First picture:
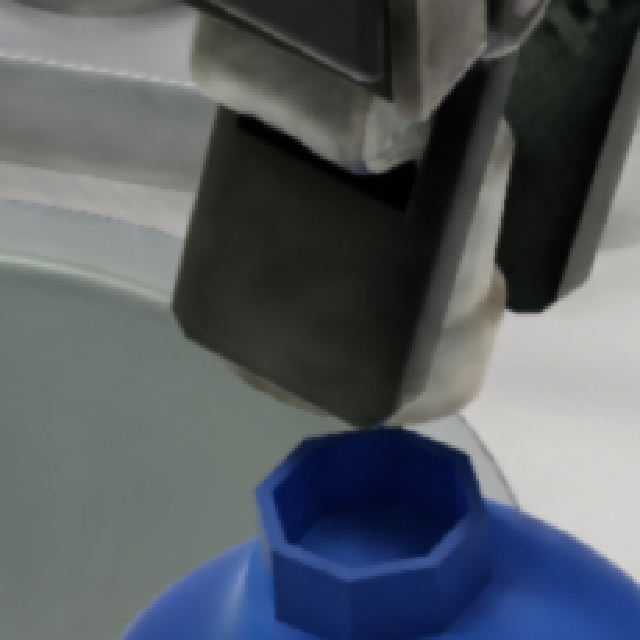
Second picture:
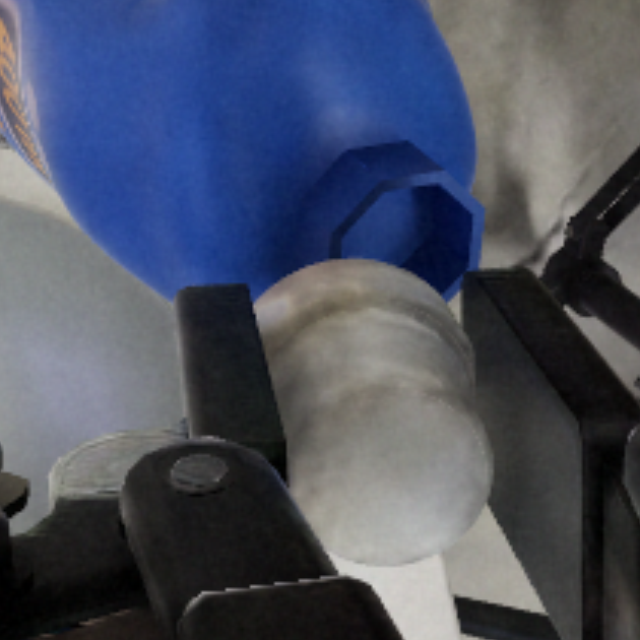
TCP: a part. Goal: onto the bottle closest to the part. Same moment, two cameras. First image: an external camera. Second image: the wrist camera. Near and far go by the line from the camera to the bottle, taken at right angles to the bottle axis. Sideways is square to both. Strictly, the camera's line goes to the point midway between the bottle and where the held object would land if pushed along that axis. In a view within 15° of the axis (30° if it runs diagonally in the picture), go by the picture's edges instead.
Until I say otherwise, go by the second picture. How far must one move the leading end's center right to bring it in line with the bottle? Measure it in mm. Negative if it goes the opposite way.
13.1

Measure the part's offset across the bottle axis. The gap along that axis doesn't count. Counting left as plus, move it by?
-13.1 mm

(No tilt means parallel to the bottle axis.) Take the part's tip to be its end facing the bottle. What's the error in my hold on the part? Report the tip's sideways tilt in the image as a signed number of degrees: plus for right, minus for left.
8°

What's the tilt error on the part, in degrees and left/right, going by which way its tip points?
8° right

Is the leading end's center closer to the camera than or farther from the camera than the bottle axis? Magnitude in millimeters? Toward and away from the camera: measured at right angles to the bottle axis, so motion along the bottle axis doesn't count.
0.4 mm farther

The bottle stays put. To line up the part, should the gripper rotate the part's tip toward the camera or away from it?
Rotate the tip 18° toward the camera.
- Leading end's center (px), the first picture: [341, 350]
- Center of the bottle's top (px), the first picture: [369, 500]
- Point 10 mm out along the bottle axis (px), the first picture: [361, 411]
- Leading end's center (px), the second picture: [346, 366]
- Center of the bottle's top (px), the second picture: [407, 253]
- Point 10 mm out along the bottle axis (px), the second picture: [456, 298]
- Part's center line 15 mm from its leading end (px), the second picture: [372, 433]
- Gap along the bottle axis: 5.7 mm
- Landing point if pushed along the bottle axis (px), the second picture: [321, 338]
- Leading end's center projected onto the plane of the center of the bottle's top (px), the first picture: [346, 400]
